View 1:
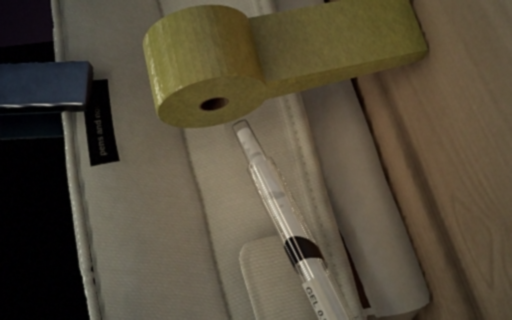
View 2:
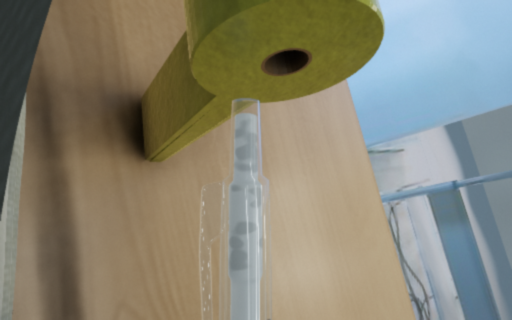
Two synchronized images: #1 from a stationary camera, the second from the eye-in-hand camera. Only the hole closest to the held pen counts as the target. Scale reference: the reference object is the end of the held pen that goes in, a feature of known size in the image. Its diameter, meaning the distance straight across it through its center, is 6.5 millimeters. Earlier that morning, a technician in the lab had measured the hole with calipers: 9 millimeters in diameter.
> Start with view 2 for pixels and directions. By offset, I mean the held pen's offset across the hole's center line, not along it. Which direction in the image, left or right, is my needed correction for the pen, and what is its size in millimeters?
Right, 9 mm
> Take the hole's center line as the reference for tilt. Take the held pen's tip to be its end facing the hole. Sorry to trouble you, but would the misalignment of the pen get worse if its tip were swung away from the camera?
No
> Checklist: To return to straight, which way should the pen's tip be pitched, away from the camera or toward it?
The tip should be pitched 8° away from the camera.
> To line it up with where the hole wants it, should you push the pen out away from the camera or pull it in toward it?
Pull in
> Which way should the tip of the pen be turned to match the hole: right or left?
Left
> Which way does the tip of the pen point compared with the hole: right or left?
Right
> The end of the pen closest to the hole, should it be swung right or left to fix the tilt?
It should be swung left.
